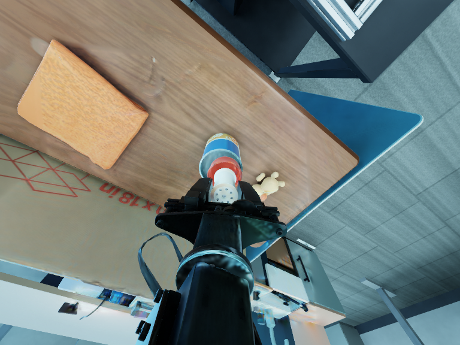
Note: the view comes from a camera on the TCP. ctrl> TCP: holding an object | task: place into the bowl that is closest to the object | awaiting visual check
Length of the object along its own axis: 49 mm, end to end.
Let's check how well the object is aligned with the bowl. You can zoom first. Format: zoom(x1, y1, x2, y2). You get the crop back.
zoom(180, 140, 280, 240)
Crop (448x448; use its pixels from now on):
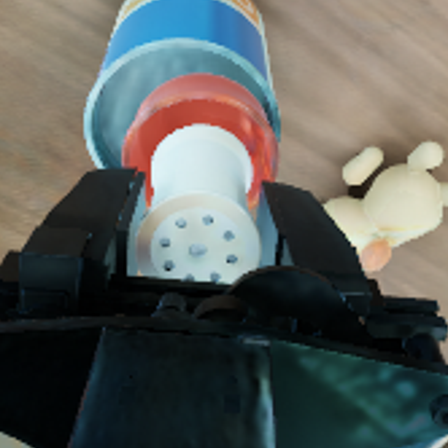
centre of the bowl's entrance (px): (200, 163)
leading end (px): (201, 172)
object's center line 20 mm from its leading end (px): (200, 199)
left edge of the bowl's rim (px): (128, 161)
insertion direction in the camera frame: [-0.01, -0.51, 0.86]
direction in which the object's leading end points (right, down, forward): [-0.01, -0.33, 0.94]
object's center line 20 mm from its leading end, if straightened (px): (200, 212)
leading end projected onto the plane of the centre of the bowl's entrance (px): (201, 162)

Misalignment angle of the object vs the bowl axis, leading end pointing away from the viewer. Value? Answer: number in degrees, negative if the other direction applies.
11

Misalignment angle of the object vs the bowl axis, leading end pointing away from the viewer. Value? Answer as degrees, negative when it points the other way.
11
